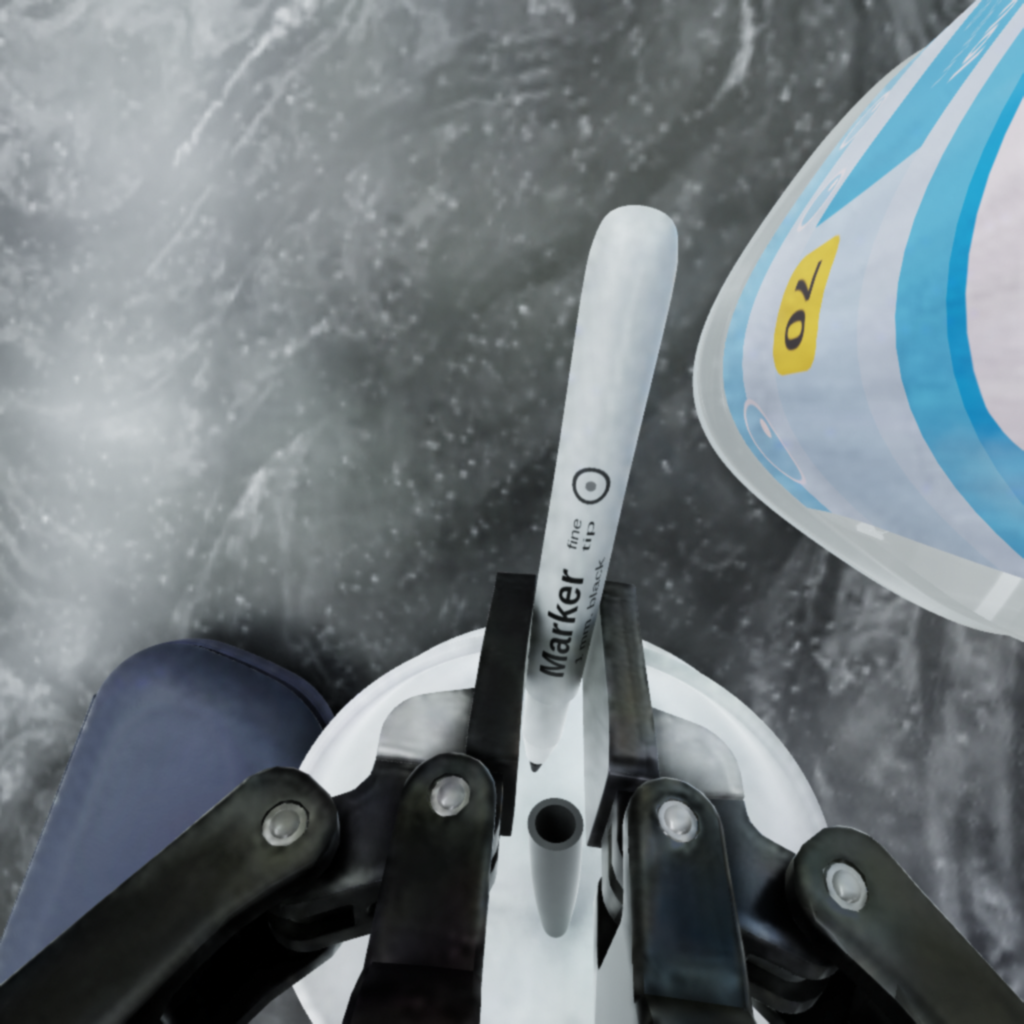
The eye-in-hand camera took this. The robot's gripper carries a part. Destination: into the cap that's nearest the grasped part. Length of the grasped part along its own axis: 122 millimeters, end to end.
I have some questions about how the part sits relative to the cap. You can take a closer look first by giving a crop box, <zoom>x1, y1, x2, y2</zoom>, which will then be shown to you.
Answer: <zoom>420, 680, 620, 880</zoom>
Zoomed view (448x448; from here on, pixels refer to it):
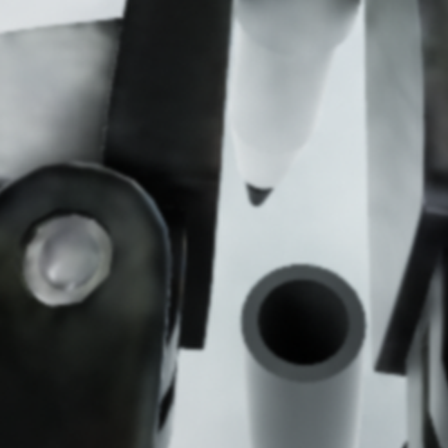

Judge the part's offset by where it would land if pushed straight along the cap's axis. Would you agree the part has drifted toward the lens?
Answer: No

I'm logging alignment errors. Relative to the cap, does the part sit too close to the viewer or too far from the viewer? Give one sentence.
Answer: It sits too far from the viewer.

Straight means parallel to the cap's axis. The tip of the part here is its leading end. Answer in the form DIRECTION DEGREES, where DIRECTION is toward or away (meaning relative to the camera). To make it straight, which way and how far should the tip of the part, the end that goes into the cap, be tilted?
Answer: toward 7

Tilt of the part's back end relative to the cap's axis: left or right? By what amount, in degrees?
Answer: 6 degrees right

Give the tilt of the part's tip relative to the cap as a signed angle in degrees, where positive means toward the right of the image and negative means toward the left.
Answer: -6°

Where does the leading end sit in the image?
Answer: (256, 201)

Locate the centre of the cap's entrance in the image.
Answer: (303, 321)

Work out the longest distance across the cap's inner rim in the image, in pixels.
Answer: 91

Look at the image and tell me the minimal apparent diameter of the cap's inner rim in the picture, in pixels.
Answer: 85

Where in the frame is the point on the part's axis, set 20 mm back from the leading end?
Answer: (276, 95)

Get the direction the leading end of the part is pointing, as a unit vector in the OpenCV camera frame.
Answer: [-0.07, 0.74, 0.67]

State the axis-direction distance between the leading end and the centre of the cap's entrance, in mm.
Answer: 13.3

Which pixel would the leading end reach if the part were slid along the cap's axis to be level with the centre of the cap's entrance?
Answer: (258, 278)
